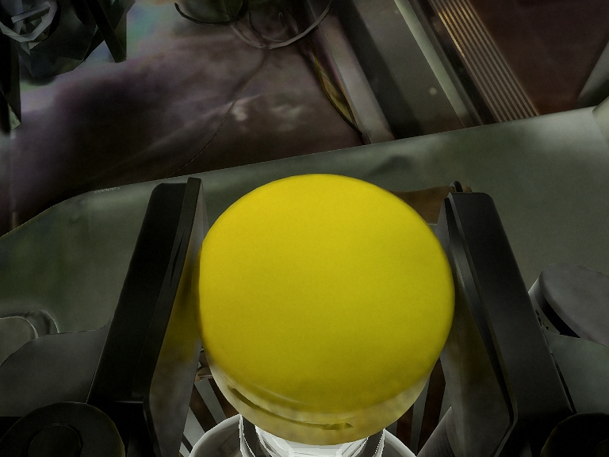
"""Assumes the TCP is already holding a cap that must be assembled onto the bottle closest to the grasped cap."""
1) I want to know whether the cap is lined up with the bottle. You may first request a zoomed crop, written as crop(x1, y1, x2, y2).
crop(180, 127, 510, 457)
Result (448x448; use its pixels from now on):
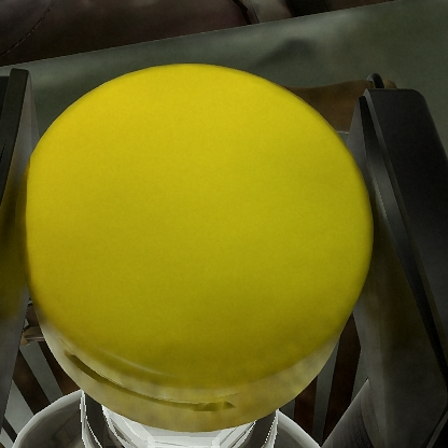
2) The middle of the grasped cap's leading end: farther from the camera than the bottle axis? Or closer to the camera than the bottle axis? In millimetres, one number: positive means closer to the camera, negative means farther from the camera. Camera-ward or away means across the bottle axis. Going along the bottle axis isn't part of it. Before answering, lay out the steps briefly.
Leading end at (189, 272), bottle at (183, 360)
Gap along the axis ≈ 53.3 mm
Pushed straight on, it lands at (174, 406)
Its miss has a component of 46.8 px closer to the camera
Scale that way ≈ 6.11 px/mm
Offset = 46.8 / 6.11 = 7.7 mm
Final answer: 7.7
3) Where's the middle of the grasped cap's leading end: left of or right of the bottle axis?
Left
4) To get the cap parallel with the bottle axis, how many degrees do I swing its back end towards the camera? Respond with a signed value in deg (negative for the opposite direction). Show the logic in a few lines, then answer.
Leading end at (189, 272)
10 mm back along its center line: (192, 233)
If it were straight, that would be at (194, 231)
The difference has a component of 1.7 px closer to the camera
At about 9.02 px/mm, that's 1.7 / 9.02 = 0.2 mm
Its back end leans asin(0.2 / 10) = 1° that way, so its leading end points farther from the camera
Final answer: -1
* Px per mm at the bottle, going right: 6.1
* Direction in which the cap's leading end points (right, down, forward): [-0.01, 0.52, 0.86]
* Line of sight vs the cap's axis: 23 degrees
